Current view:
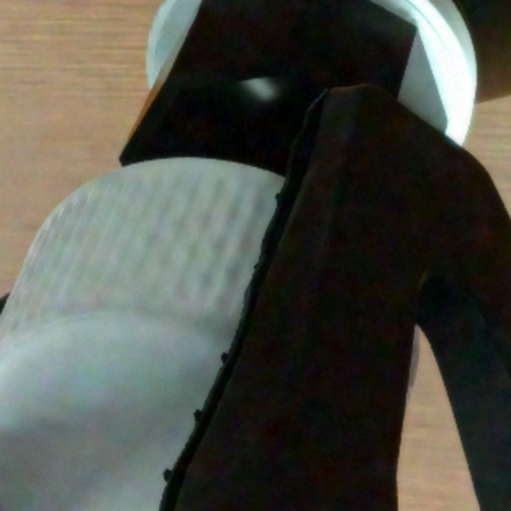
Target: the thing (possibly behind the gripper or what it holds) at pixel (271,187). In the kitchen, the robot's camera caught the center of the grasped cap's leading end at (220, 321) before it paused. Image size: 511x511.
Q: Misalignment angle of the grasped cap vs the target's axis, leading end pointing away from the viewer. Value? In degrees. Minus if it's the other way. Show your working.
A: If it were straight, the grasped cap would be seen about 44° from end-on
It's seen about 43° from end-on
Its rear end leans 44 - 43 = 1° toward the viewer, so its leading end points away from the viewer
Answer: 1

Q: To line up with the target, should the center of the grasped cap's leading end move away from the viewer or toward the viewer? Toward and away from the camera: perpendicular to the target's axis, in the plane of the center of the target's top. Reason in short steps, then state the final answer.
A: Leading end at (220, 321), target at (271, 187)
Gap along the axis ≈ 13.5 mm
Pushed straight on, it lands at (259, 211)
Its miss has a component of 26.4 px away from the viewer
Scale that way ≈ 9.46 px/mm
Offset = 26.4 / 9.46 = 2.8 mm
Answer: toward

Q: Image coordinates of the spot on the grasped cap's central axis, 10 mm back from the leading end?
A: (188, 412)

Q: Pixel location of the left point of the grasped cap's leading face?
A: (29, 253)

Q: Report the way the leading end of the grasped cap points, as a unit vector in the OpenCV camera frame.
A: [0.17, -0.52, 0.84]

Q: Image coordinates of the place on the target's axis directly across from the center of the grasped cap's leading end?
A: (232, 296)
